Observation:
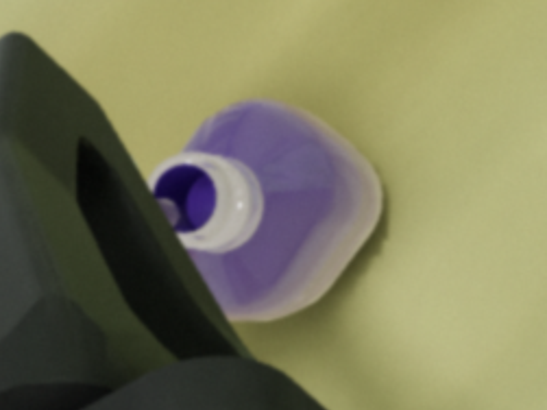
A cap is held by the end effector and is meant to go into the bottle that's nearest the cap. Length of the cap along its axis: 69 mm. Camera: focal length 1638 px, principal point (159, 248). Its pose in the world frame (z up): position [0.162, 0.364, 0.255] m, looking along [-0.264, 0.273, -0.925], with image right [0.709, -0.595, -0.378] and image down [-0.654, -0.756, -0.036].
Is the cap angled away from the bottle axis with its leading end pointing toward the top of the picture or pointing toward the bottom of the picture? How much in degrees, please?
Hard to tell from this view: probably between 23.0° up and 24.0° down. A closer look or another angle would help.
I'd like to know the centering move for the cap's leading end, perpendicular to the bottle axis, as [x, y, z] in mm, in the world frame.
[0.9, 2.8, 0.0]
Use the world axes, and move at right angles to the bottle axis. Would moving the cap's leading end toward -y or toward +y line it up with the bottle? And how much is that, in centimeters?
+y, 0.28 cm
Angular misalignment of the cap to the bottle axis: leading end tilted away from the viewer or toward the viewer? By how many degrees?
Hard to tell from this view: probably between 25.0° toward and 22.0° away. I'd look again from closer, or from another side.
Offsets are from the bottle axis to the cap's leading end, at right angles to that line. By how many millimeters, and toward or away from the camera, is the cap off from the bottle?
1.6 mm toward the camera.
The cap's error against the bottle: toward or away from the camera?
Toward
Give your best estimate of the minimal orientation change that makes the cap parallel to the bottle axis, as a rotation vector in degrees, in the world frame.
[0, 0, 0]
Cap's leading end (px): (168, 215)
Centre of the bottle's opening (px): (183, 198)
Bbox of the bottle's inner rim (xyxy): [152, 164, 215, 231]
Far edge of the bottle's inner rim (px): (152, 193)
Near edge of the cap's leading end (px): (183, 217)
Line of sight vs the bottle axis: 21.7°
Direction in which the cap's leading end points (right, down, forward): [0.38, 0.03, 0.92]
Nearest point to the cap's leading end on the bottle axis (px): (160, 194)
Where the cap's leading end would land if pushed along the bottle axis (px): (191, 218)
